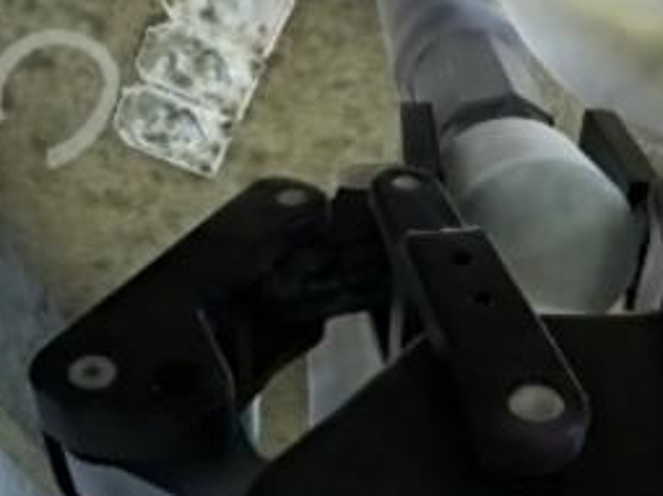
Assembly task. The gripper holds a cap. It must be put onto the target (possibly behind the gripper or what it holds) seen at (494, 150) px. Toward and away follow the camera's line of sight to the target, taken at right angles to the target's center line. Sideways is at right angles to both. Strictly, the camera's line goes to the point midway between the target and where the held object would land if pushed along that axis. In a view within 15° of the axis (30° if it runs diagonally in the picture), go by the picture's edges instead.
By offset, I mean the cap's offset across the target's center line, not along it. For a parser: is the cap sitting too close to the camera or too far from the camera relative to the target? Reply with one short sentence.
It is too far from the camera.

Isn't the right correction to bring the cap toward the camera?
Yes

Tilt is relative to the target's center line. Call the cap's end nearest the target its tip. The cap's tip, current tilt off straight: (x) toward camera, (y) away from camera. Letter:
y

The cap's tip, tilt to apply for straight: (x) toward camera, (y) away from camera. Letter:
x

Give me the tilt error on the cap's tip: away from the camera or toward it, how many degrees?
Away from the camera, 21°
